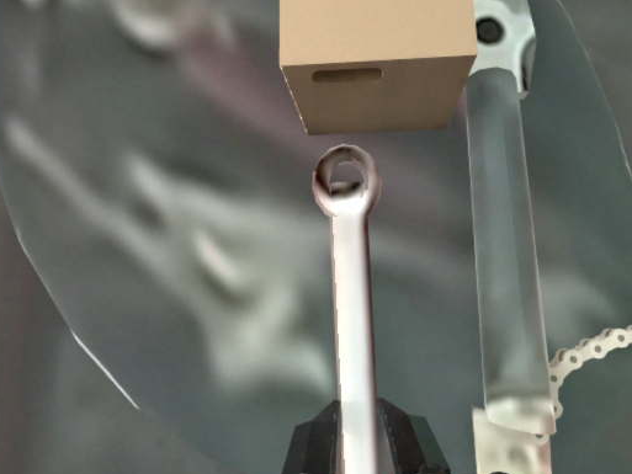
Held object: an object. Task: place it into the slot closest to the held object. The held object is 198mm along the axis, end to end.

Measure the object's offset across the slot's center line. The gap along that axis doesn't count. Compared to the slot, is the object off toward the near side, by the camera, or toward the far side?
Toward the far side, 4 mm.
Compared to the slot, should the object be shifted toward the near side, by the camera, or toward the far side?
Toward the near side, 4 mm.
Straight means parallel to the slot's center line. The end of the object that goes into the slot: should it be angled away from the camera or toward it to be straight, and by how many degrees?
Away from the camera, 8.5°
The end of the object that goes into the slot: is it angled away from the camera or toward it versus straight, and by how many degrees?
Toward the camera, 8.5°
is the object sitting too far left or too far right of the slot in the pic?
too far left
